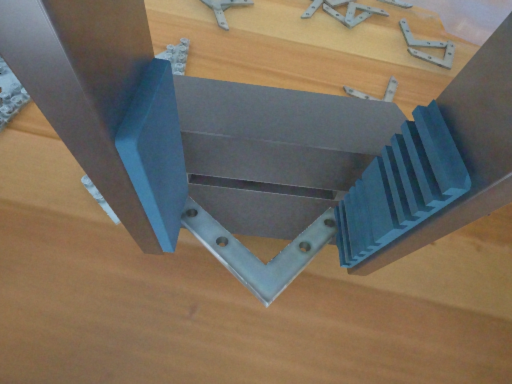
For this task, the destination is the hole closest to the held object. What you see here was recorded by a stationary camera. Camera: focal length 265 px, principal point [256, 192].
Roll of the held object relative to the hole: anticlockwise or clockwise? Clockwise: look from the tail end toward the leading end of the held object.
clockwise
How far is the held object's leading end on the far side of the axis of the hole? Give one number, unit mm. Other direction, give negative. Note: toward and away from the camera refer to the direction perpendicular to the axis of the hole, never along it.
0.2
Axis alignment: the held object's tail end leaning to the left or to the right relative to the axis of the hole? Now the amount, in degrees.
right, 4.7°
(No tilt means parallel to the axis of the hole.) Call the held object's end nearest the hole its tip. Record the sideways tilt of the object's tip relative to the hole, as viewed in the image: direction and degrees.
Left, 4.7°
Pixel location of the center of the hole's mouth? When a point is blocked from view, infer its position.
[262, 187]
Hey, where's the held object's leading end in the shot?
[261, 202]
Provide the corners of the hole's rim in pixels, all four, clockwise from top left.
[187, 173], [338, 191], [334, 199], [188, 183]
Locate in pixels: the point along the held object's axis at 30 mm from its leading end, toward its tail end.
[266, 286]
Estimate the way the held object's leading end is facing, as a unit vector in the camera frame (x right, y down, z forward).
[-0.03, -0.68, 0.73]
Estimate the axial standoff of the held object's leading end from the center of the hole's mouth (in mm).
7.9 mm
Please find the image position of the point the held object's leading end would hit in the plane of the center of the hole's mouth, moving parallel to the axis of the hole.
[262, 187]
